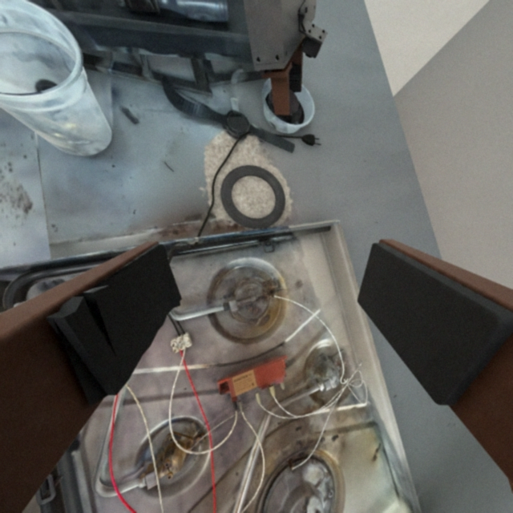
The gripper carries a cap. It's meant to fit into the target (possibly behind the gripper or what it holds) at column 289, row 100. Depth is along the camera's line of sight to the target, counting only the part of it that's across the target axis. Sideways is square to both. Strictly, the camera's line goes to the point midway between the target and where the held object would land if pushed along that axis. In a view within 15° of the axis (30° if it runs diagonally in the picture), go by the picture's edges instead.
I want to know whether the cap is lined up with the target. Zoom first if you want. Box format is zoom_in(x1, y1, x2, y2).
zoom_in(210, 50, 330, 170)
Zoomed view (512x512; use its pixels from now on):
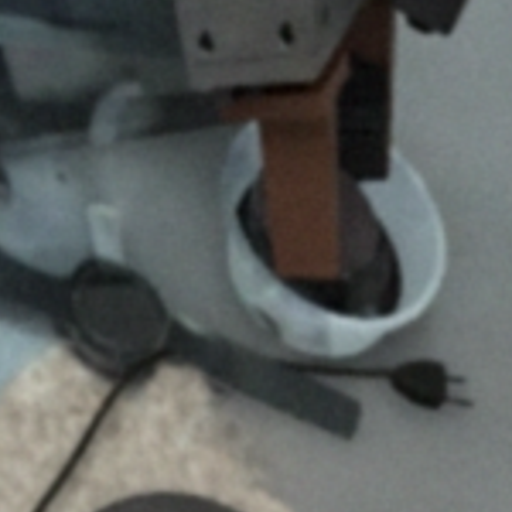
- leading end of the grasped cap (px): [314, 219]
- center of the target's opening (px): [338, 216]
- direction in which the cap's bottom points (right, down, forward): [-0.28, 0.19, 0.94]
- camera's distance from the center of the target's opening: 46.4 cm
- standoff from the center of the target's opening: 12.7 mm
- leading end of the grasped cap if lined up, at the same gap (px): [351, 188]
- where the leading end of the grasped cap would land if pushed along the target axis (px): [303, 247]
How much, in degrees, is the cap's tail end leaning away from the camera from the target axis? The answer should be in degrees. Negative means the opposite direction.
4
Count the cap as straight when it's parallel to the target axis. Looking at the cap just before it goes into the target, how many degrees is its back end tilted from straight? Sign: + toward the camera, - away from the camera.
-4°
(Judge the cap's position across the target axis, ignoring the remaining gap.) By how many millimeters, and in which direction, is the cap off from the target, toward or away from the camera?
26.5 mm toward the camera
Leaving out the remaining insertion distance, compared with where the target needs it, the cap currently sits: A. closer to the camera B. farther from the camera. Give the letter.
A
